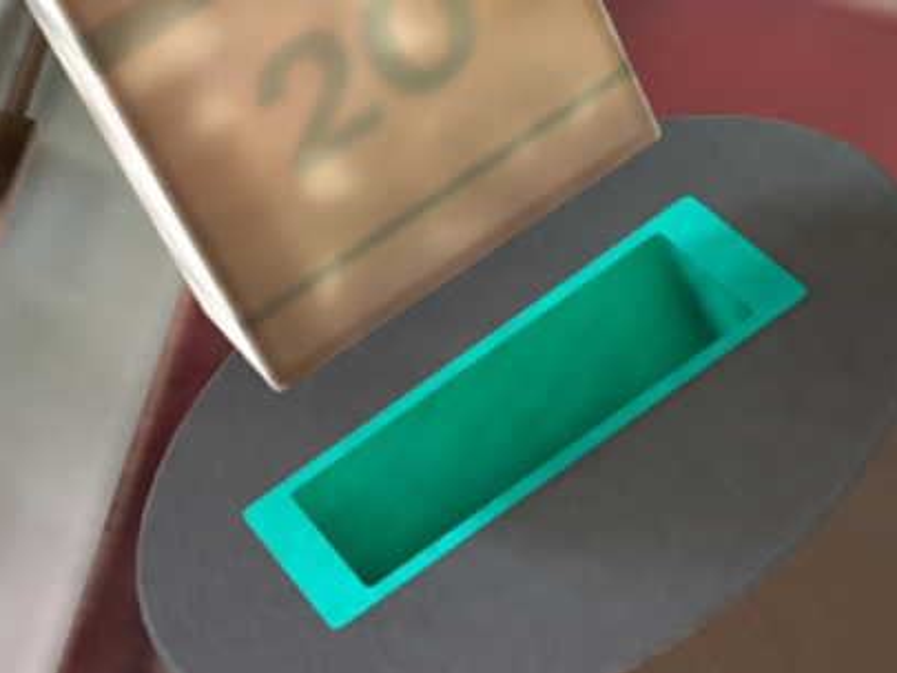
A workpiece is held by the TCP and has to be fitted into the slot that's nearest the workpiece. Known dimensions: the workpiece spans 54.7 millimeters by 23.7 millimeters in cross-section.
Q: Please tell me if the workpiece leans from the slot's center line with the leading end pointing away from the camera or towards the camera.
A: away
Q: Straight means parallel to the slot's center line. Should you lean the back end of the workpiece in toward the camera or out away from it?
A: away
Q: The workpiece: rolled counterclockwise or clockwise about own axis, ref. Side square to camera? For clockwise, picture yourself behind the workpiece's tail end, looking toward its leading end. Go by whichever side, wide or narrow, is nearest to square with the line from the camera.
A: counterclockwise
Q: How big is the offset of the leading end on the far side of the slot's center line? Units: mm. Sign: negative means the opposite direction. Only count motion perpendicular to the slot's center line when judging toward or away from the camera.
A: 7
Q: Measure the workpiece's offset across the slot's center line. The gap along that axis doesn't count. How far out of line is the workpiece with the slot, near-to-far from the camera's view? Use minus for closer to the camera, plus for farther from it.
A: +7 mm
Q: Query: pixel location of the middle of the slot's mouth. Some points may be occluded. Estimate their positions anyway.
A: (517, 405)
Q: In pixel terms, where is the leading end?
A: (429, 224)
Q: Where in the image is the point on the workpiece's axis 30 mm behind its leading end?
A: (329, 30)
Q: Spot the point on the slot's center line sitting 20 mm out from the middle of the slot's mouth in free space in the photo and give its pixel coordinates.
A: (447, 287)
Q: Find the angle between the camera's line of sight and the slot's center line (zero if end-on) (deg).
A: 55°
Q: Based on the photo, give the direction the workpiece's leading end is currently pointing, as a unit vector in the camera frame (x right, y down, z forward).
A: [0.41, 0.68, 0.60]
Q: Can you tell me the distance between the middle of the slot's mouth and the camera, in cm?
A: 42.4 cm
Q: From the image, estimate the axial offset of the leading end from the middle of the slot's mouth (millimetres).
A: 24 mm
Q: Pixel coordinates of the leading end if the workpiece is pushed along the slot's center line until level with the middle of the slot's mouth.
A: (514, 369)
